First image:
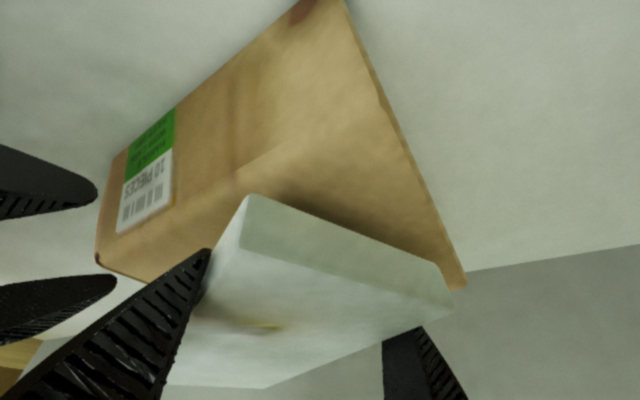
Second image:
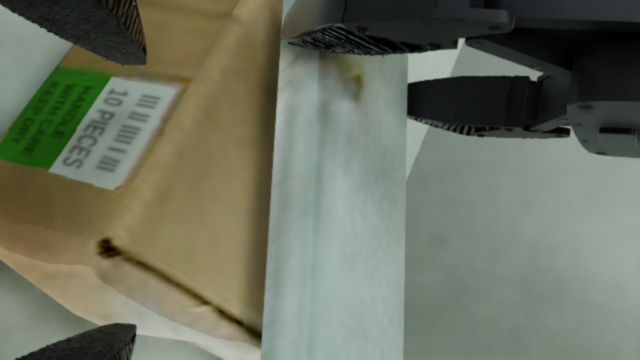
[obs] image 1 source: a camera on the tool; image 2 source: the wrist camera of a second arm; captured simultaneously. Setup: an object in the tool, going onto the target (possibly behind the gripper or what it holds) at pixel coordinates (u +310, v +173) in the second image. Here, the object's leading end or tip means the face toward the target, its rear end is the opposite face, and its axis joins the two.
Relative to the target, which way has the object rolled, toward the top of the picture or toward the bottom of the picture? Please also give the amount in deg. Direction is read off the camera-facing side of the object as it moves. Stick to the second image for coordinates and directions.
down, 24.2°
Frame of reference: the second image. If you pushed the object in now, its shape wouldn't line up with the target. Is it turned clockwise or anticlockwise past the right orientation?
It's turned anticlockwise past it.
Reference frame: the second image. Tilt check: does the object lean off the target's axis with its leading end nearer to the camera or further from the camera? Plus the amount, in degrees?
nearer, 1.5°
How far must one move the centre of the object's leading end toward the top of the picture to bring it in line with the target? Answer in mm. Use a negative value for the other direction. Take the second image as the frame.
4.8
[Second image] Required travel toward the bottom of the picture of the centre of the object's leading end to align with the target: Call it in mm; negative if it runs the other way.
-4.8
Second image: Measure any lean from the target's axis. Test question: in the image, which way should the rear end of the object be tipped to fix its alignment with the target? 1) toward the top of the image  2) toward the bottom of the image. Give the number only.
2
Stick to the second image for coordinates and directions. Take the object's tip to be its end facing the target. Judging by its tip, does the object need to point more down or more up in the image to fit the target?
up
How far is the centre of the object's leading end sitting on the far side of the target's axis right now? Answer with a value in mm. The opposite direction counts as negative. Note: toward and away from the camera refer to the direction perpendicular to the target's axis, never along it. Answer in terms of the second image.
-16.8
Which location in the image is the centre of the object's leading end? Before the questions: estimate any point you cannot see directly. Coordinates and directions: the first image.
(263, 314)
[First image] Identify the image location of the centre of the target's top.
(295, 279)
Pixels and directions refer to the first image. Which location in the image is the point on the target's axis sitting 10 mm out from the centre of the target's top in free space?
(294, 294)
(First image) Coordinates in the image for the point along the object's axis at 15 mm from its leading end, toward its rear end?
(260, 342)
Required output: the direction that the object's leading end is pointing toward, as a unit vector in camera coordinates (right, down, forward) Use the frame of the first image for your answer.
[-0.04, -0.71, 0.70]
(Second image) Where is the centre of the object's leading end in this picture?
(328, 182)
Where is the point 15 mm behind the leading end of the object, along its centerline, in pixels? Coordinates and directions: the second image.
(355, 181)
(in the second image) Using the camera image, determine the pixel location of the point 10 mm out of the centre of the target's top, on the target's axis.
(326, 173)
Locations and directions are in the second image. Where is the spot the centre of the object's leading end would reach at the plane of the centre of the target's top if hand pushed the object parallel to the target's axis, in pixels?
(291, 183)
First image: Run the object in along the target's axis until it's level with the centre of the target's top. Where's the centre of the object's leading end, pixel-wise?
(268, 278)
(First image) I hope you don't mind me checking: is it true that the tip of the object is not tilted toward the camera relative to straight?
Yes
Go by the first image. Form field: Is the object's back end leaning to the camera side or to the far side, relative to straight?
The back end leans 2.0° to the camera side.
